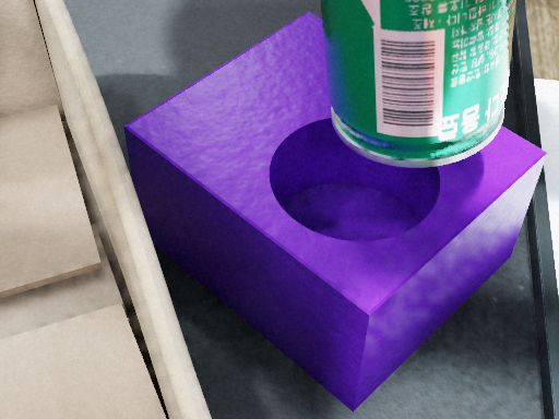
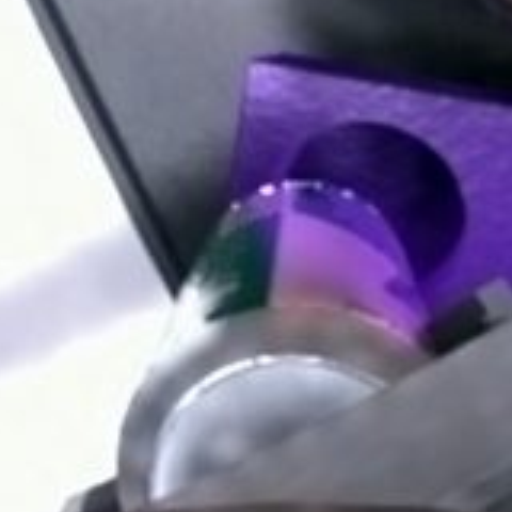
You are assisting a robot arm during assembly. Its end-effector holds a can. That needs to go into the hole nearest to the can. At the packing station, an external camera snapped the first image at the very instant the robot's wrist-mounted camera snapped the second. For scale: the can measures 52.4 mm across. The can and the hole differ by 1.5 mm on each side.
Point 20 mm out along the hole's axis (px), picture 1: [360, 130]
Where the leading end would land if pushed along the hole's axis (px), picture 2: [317, 259]
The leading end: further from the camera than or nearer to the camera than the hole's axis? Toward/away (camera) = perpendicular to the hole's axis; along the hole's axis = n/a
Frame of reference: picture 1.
Further
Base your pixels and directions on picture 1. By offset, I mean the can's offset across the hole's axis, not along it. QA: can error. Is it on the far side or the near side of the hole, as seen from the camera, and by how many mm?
Far side, 5 mm
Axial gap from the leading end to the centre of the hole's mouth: 26 mm
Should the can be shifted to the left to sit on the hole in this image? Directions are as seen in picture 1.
Yes
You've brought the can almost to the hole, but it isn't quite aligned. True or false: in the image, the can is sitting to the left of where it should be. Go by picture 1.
False
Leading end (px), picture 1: [416, 111]
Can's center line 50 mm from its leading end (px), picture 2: [300, 335]
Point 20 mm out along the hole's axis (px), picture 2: [355, 236]
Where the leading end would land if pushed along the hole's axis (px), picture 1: [405, 171]
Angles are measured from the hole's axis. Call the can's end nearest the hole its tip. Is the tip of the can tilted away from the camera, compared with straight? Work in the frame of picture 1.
No
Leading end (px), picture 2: [302, 281]
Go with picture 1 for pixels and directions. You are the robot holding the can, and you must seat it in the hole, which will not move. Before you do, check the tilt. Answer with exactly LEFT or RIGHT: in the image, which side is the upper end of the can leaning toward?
LEFT
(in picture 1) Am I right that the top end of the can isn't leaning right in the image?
Yes
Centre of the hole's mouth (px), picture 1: [354, 174]
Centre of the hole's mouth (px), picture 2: [363, 222]
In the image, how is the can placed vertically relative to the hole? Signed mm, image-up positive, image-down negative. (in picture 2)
-11 mm
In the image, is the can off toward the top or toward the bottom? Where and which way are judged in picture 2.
Bottom
